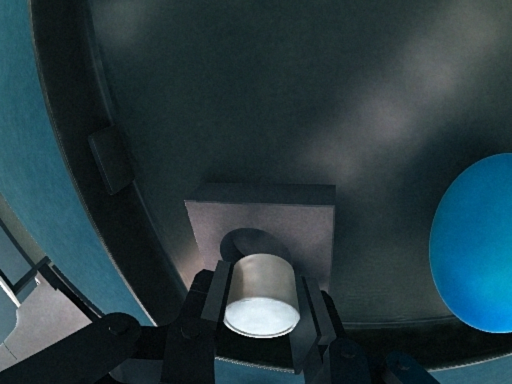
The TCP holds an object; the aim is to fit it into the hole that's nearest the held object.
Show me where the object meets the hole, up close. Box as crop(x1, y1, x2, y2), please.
crop(180, 180, 360, 360)
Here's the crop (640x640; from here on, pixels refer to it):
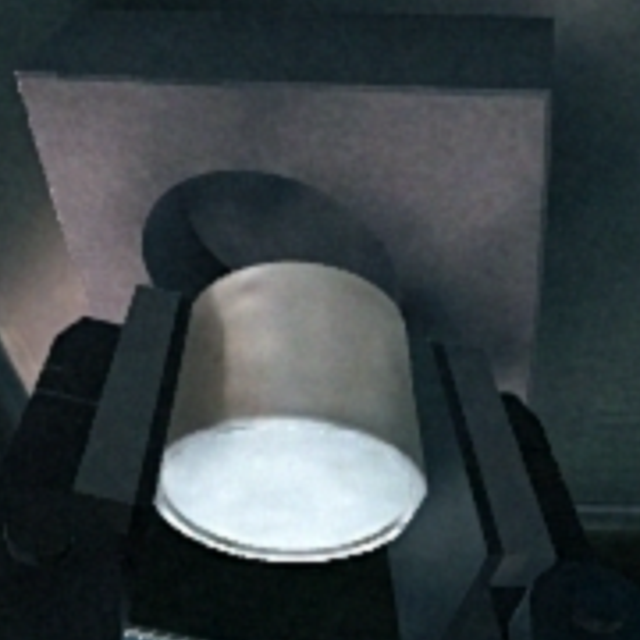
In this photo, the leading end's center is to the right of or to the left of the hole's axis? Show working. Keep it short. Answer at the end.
Leading end at [295, 338], hole at [266, 278]
Gap along the axis ≈ 5.7 mm
Pushed straight in, it lands at [307, 307]
Its miss has a component of 48.0 px to the right
Scale that way ≈ 7.78 px/mm
Offset = 48.0 / 7.78 = 6.2 mm
Answer: right
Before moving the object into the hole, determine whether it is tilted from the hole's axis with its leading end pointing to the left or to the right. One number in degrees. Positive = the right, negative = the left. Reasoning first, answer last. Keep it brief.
Leading end at [295, 338]
20 mm back along its center line: [288, 470]
If it were straight, that would be at [247, 464]
The difference has a component of 39.9 px to the right
At about 9.11 px/mm, that's 39.9 / 9.11 = 4.4 mm
Its tail end leans asin(4.4 / 20) = 13° that way, so its leading end points to the left
Answer: -13
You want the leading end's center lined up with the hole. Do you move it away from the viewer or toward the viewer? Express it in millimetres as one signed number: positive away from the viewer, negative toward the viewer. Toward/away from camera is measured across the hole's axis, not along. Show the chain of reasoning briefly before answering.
Leading end at [295, 338], hole at [266, 278]
Gap along the axis ≈ 5.7 mm
Pushed straight in, it lands at [307, 307]
Its miss has a component of 11.7 px away from the viewer
Scale that way ≈ 5.27 px/mm
Offset = 11.7 / 5.27 = 2.2 mm
Answer: -2.2
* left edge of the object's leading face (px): [186, 314]
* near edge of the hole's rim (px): [301, 182]
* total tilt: 13°
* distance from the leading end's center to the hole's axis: 6.6 mm
